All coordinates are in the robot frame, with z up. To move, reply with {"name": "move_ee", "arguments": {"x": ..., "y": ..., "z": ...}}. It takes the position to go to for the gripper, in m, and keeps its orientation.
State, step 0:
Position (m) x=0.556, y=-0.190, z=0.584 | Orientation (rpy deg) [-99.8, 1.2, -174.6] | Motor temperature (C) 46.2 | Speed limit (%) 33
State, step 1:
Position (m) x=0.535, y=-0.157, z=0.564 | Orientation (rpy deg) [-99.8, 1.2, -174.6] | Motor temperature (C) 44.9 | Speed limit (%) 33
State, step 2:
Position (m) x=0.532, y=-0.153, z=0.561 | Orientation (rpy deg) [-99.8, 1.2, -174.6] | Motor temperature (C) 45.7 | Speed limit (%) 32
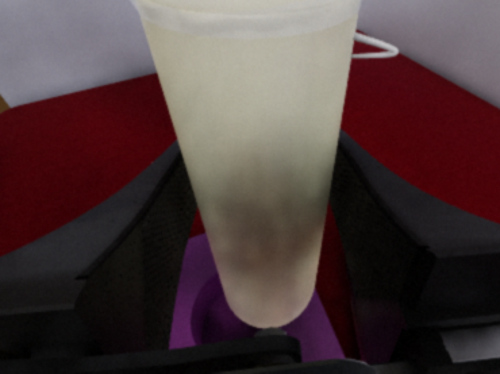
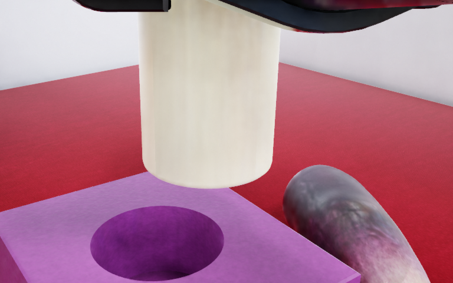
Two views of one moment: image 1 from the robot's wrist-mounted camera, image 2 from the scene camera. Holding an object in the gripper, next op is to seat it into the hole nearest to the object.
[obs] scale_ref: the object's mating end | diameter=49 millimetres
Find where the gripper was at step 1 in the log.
x=0.535, y=-0.157, z=0.564

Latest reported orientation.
[-99.8, 1.2, -174.6]
